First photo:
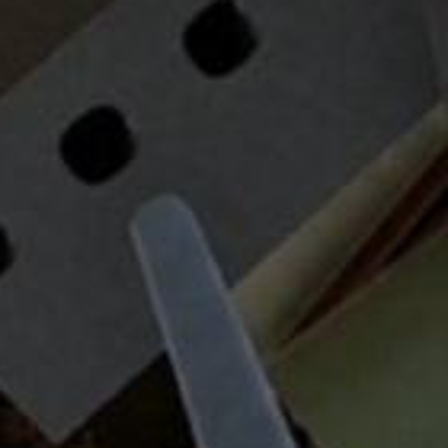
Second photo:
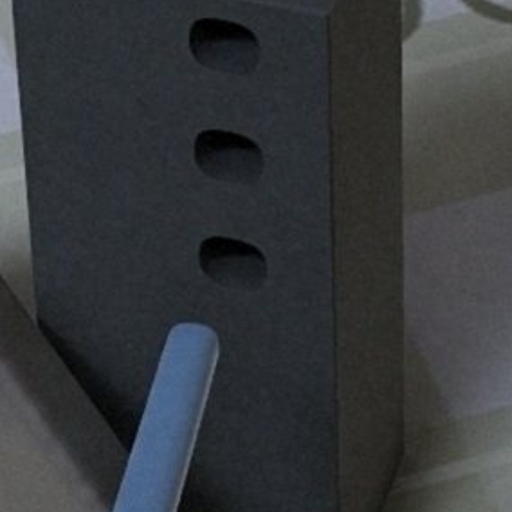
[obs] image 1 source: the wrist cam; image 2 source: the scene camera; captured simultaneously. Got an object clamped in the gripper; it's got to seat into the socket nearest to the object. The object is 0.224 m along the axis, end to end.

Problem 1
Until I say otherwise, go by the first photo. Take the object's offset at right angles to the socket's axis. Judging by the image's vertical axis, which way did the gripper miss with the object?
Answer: Up
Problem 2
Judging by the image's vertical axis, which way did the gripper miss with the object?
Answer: Up
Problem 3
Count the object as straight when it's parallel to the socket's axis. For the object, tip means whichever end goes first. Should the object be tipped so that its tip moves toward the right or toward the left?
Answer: Its tip should move toward the left.
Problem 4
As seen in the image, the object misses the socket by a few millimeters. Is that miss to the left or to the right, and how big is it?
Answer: To the left, 2.7 mm
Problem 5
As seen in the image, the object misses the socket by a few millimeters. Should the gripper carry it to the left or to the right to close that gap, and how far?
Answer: To the right, 2.7 mm
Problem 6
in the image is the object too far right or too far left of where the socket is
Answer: too far left
